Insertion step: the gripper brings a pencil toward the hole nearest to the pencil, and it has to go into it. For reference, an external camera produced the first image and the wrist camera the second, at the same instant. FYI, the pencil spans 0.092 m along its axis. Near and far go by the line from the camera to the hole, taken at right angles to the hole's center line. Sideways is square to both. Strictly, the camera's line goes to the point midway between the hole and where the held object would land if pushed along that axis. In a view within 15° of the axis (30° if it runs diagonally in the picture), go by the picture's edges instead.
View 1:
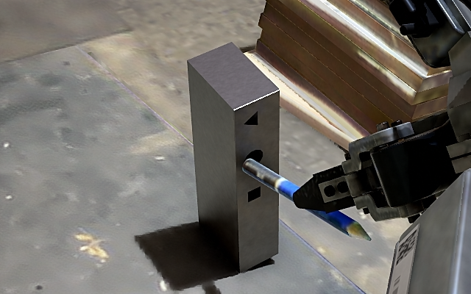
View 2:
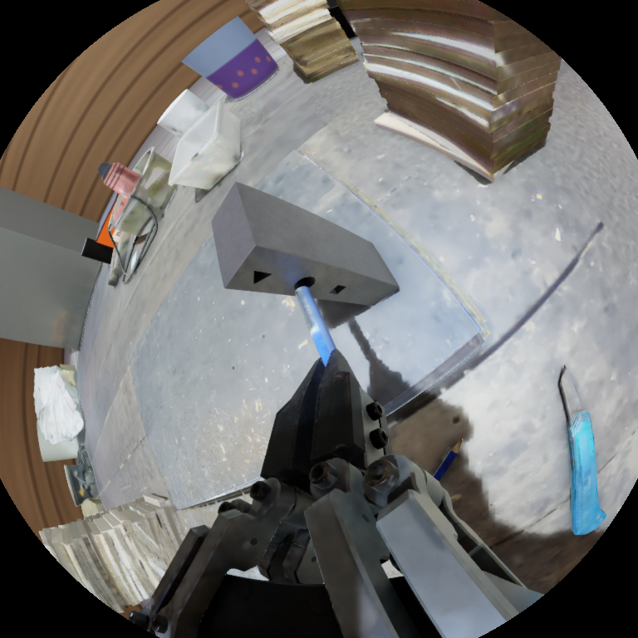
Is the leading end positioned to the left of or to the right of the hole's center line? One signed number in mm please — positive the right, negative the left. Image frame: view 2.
-3.0

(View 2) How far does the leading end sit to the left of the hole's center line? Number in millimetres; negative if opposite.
+3.0

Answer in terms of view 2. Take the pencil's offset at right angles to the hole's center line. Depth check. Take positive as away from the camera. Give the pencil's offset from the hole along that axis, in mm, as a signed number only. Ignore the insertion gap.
+3.8

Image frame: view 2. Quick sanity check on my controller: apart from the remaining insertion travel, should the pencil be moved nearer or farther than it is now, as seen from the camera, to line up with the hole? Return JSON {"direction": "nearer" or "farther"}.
{"direction": "nearer"}

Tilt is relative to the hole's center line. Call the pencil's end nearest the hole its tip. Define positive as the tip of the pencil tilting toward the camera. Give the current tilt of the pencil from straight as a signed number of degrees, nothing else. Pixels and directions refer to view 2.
-14
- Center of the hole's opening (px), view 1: (253,158)
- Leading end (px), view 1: (248,165)
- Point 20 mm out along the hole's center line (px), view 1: (274,180)
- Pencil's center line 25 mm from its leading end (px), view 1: (278,184)
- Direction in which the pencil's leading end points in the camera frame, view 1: [-0.64, -0.38, 0.67]
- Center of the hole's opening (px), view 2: (304,283)
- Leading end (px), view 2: (302,291)
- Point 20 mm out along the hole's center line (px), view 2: (318,316)
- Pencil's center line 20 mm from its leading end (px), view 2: (314,319)
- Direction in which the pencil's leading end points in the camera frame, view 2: [-0.34, -0.75, 0.56]
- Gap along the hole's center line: 1.7 mm
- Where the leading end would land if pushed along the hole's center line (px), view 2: (300,289)
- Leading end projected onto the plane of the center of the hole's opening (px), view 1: (246,163)
